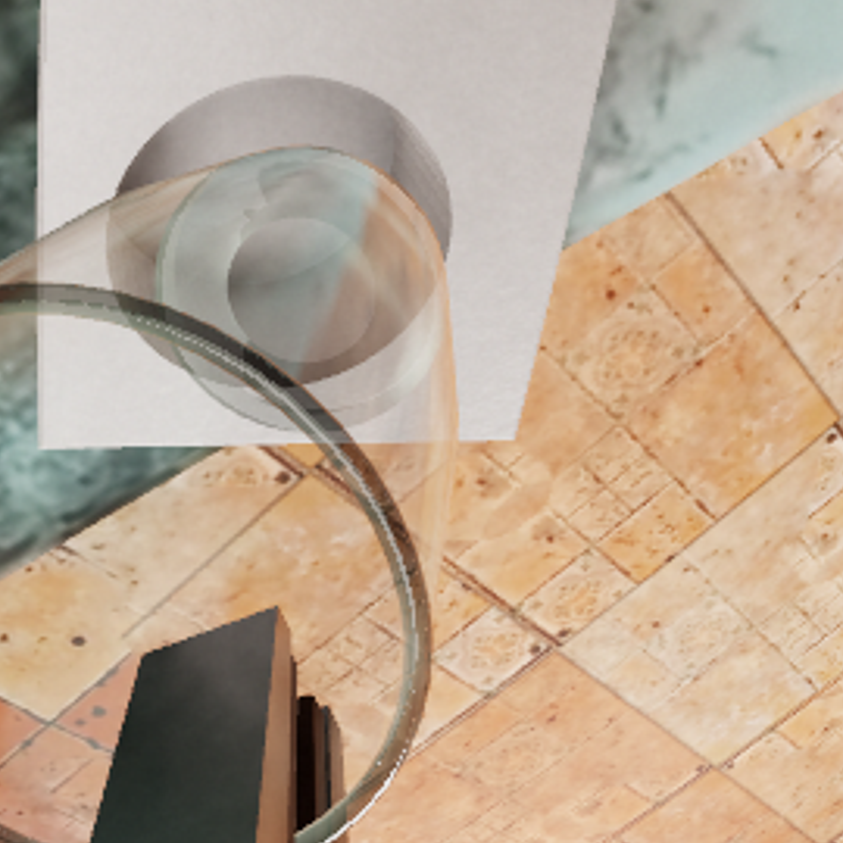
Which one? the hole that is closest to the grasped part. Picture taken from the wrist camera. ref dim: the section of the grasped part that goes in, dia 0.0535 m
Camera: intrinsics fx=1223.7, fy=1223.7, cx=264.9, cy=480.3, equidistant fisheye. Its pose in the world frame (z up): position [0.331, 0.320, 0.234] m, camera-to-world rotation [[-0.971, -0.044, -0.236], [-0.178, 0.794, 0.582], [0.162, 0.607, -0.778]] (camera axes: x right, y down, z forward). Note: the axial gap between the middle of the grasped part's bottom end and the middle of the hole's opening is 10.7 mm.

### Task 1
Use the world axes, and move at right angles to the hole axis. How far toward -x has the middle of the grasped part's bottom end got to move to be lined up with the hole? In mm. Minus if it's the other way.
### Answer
-2.6
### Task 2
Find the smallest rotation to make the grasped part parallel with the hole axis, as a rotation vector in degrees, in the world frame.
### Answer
[-8, -24, 0]
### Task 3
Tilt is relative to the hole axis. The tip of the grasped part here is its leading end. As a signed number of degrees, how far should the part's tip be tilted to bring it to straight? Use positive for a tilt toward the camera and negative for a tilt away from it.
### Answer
+20°
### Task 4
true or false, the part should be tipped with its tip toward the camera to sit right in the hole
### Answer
true
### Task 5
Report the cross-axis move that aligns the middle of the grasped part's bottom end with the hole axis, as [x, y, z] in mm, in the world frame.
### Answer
[2.6, -1.6, 0.0]
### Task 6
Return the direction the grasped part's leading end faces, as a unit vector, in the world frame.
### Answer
[-0.40, 0.14, -0.90]
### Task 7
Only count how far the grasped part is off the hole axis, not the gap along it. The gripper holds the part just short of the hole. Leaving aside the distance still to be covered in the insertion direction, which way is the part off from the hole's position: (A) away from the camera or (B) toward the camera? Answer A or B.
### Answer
A
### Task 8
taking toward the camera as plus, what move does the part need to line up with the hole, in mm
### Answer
+2.7 mm
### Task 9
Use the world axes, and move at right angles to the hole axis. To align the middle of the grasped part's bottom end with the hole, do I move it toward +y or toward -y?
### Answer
-y
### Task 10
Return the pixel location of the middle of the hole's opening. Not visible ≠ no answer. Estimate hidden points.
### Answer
(282, 241)
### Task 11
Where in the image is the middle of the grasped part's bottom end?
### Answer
(307, 281)
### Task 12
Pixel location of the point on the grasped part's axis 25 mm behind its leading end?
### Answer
(275, 328)
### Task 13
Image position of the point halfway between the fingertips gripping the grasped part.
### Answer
(242, 697)
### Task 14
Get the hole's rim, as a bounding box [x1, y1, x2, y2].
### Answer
[105, 75, 451, 388]
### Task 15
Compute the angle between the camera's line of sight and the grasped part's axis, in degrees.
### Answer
19
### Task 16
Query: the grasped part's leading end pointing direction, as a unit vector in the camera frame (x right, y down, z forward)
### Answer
[0.22, -0.42, 0.88]
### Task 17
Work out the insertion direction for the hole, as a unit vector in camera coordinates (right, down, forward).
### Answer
[-0.16, -0.61, 0.78]
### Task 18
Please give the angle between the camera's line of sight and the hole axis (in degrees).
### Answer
29
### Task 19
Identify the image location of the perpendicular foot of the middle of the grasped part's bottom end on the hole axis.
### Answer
(294, 271)
